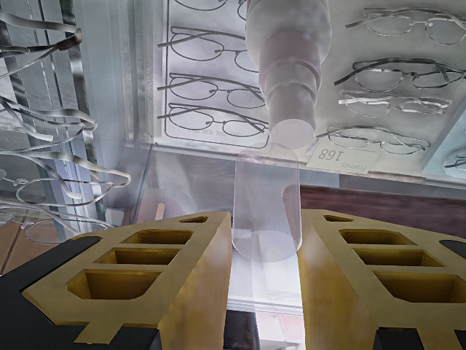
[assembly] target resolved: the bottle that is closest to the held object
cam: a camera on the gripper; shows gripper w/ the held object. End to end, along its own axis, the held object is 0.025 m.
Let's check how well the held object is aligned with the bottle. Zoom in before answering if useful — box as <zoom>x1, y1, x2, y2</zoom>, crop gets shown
<zoom>160, 50, 370, 260</zoom>
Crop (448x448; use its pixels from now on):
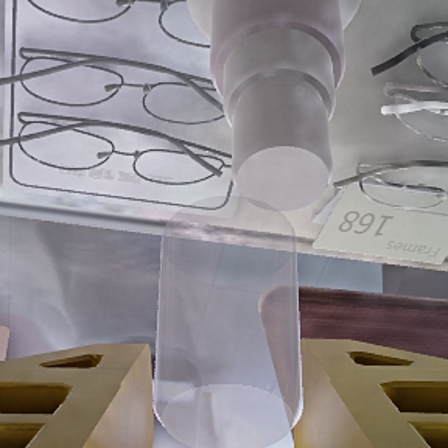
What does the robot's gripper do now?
Shift the held object 0.7 cm to the right and 0.2 cm nearer to the camera. Then slide it straight on.
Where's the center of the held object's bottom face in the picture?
x=228, y=242
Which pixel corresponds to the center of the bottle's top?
x=282, y=179
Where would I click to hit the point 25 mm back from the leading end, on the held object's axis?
x=227, y=419
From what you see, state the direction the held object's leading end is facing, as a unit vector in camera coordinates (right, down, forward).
[0.05, -0.76, 0.65]
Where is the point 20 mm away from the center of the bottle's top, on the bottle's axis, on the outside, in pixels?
x=287, y=306
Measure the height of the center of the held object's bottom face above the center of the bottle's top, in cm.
0.8 cm
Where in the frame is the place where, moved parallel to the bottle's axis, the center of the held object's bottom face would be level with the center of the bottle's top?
x=228, y=194
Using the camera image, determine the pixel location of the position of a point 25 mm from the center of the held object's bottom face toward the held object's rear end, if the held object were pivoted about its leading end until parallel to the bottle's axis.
x=227, y=420
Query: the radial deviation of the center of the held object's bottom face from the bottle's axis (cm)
0.7 cm
